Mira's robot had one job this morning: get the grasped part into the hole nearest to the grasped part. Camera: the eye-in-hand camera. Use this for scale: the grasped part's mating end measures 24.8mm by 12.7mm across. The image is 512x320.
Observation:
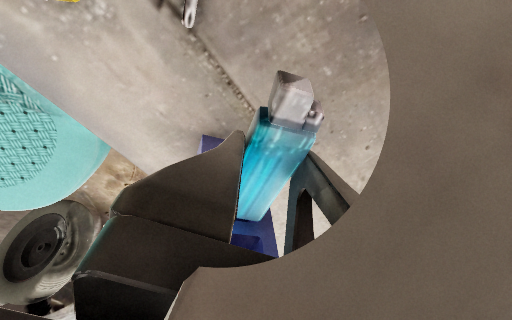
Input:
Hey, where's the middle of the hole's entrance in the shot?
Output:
(236,210)
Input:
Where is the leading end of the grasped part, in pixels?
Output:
(239,211)
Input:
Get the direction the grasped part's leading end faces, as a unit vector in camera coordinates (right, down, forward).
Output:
[-0.30, 0.65, 0.70]
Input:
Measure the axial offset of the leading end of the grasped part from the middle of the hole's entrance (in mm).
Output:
1
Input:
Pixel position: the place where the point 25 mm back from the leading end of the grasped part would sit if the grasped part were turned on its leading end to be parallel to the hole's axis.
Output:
(255,178)
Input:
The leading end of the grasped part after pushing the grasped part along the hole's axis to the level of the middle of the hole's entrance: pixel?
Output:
(238,212)
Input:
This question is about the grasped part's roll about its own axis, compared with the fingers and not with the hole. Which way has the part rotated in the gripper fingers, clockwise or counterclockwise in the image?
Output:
Counterclockwise
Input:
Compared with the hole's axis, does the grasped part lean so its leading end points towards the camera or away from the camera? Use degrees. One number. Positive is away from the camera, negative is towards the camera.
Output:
9
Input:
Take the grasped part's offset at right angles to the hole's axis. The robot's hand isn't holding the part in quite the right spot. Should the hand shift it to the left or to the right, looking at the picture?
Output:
It should shift it to the left.
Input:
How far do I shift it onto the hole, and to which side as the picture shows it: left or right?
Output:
2 mm to the left
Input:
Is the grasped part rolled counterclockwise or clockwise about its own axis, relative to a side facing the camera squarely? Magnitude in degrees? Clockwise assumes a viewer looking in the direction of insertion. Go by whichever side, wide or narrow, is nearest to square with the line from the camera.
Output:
21 degrees counterclockwise
